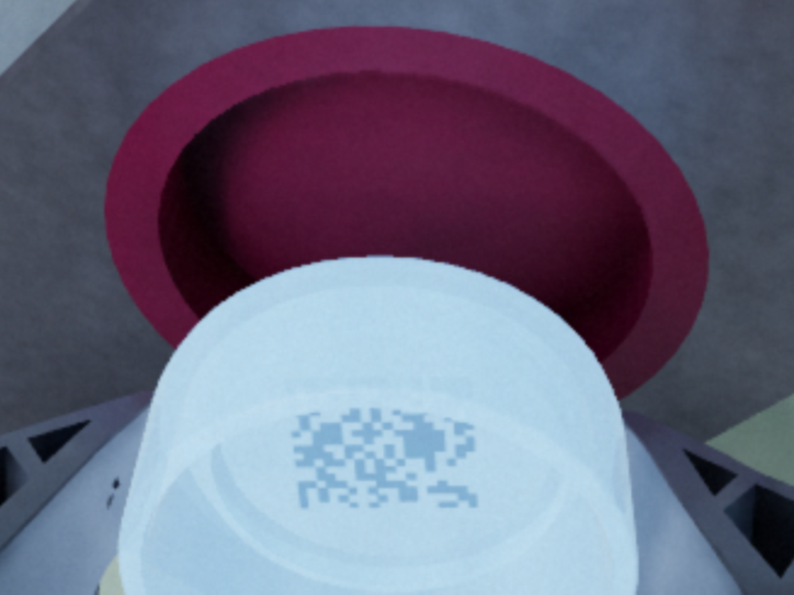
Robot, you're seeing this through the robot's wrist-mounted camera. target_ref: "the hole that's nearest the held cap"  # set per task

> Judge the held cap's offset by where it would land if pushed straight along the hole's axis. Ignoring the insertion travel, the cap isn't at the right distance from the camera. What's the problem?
It's too far from the camera.
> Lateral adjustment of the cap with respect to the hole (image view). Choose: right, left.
Left
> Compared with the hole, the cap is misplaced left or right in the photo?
Right
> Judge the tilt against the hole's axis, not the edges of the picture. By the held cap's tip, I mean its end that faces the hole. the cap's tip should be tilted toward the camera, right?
yes
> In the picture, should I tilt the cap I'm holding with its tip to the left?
No
